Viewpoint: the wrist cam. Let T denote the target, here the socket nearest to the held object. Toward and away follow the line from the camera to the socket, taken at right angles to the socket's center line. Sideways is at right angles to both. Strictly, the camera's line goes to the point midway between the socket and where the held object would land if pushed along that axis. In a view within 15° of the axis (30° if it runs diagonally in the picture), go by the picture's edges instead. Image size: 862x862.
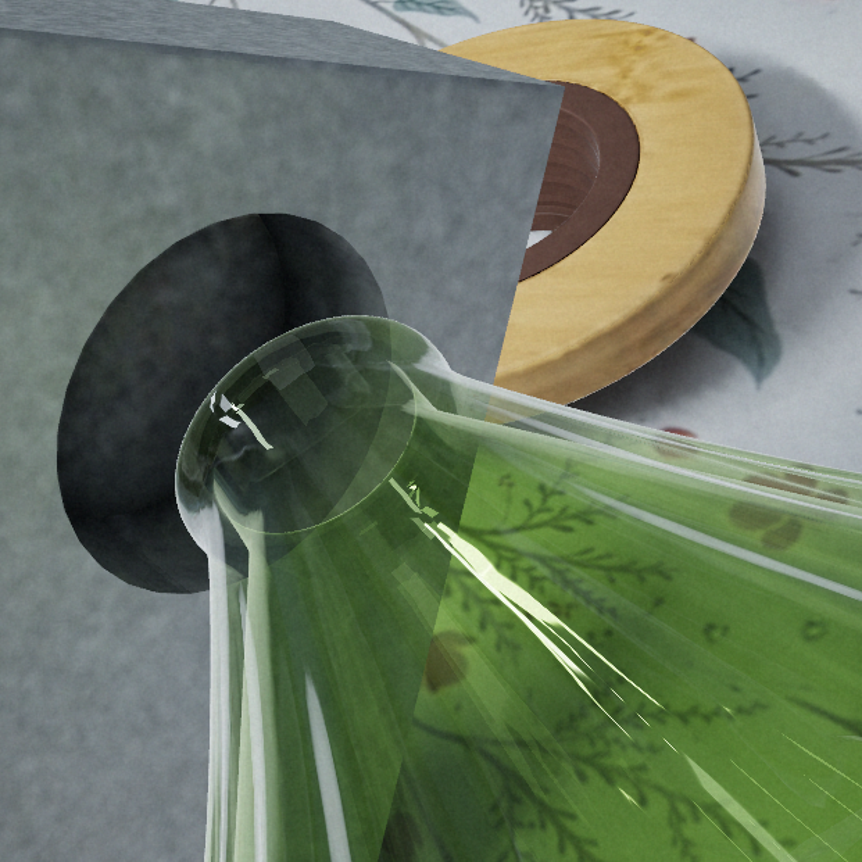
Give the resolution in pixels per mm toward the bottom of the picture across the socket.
10.0
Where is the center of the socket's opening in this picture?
(236, 410)
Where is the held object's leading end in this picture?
(311, 439)
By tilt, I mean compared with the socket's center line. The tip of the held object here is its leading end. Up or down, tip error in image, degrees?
Up 15°
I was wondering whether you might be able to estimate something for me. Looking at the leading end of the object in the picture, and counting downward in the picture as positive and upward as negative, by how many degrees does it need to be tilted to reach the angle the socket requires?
+15°
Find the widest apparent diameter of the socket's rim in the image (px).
408
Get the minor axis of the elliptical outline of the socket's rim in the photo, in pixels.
298
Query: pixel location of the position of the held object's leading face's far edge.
(397, 494)
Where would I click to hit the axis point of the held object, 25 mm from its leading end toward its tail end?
(435, 603)
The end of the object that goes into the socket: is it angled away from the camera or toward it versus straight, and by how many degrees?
Away from the camera, 2°
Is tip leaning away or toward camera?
away
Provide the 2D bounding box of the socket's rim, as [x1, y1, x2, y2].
[56, 213, 390, 593]
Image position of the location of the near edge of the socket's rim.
(95, 324)
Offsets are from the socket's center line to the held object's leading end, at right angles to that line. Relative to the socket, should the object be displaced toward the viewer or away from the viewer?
Toward the viewer
